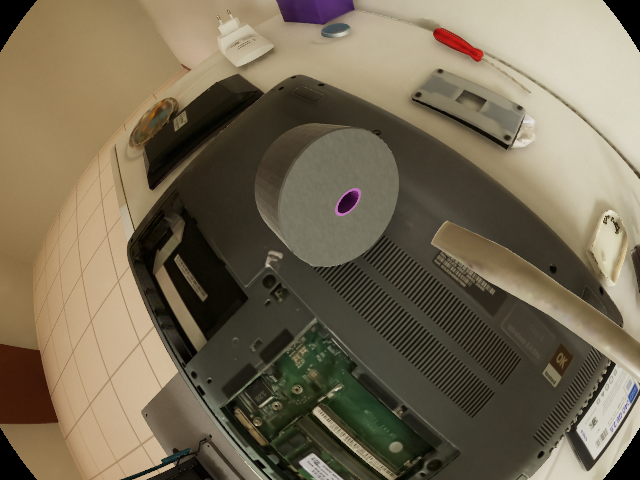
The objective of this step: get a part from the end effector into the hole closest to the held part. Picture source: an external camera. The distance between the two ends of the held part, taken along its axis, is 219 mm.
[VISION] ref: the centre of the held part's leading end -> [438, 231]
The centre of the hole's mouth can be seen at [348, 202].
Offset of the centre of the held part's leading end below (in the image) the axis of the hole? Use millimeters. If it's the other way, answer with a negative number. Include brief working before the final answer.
Leading end at [438, 231], hole at [348, 202]
Gap along the axis ≈ 33.1 mm
Pushed straight in, it lands at [356, 191]
Its miss has a component of 12.6 px up in the image
Scale that way ≈ 3.04 px/mm
Offset = 12.6 / 3.04 = 4.1 mm
So: -4.1
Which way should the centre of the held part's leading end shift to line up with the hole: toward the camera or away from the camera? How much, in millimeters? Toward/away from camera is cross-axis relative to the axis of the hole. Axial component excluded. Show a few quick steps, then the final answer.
Leading end at [438, 231], hole at [348, 202]
Gap along the axis ≈ 33.1 mm
Pushed straight in, it lands at [356, 191]
Its miss has a component of 2.7 px away from the camera
Scale that way ≈ 2.28 px/mm
Offset = 2.7 / 2.28 = 1.2 mm
So: toward, 1.2 mm
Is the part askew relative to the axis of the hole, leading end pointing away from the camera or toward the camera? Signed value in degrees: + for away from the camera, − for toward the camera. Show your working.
If it were straight, the part would be seen about 62° from end-on
It's seen about 70° from end-on
Its rear end leans 70 - 62 = 8° away from the camera, so its leading end points toward the camera
So: -8
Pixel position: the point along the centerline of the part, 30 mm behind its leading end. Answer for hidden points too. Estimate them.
[547, 293]
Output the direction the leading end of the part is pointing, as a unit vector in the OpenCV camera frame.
[-0.61, -0.43, 0.67]
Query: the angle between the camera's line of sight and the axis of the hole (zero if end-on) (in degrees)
42°
